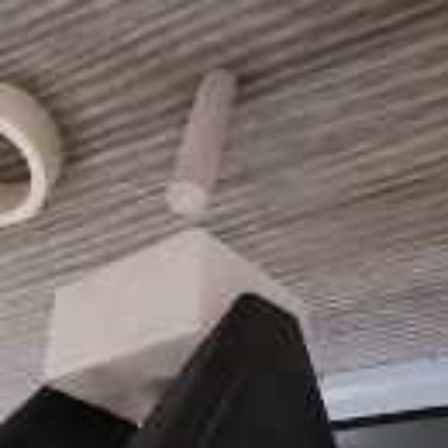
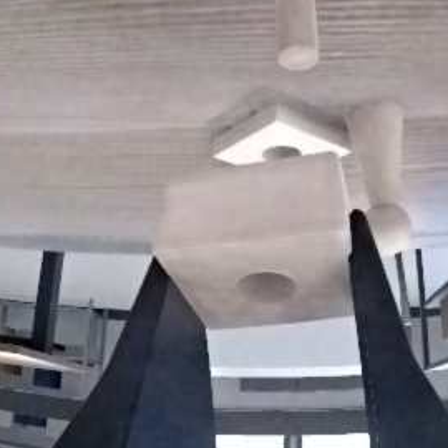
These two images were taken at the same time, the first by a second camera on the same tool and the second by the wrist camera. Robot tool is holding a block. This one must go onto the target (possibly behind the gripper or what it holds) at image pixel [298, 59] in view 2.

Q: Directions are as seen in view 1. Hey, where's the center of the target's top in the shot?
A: (186, 199)

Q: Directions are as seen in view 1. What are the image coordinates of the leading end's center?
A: (181, 297)

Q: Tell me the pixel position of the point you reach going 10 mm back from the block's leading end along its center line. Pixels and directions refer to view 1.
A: (179, 356)

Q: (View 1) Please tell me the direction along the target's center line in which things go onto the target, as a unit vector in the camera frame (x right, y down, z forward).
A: [0.22, -0.61, 0.76]

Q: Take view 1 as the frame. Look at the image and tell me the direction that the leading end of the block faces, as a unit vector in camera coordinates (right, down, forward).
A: [0.06, -0.81, 0.59]

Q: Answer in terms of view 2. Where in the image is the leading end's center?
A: (267, 214)

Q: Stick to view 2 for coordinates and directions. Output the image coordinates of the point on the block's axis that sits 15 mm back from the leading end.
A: (266, 285)

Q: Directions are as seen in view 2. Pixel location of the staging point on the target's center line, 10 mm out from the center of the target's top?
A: (300, 101)

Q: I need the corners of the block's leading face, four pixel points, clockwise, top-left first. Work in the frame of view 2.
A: (161, 175), (338, 146), (359, 245), (212, 264)

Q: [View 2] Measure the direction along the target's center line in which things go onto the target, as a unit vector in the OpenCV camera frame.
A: [0.03, -0.84, 0.54]

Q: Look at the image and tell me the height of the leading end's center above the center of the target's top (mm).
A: 32.1 mm

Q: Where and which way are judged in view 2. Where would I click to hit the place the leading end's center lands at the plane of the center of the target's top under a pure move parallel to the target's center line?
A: (266, 67)

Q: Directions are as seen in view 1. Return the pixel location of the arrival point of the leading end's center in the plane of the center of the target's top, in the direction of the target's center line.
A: (210, 181)

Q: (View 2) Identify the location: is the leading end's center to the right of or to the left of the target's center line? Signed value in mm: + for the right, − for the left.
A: -6.5

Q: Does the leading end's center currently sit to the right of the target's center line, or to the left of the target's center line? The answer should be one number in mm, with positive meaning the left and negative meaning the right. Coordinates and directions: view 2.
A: 6.5

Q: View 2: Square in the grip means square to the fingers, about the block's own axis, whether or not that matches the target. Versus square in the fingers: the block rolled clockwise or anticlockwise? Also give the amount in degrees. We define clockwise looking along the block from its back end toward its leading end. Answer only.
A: Anticlockwise, 0.4°

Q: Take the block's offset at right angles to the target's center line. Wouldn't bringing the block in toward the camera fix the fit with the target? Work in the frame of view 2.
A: Yes

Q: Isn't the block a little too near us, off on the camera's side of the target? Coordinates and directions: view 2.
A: No

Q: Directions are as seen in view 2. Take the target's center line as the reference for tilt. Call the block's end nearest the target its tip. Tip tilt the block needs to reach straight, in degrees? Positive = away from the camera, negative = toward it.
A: -17.7°

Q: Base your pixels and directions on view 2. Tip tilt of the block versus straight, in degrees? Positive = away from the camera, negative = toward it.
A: +17.7°
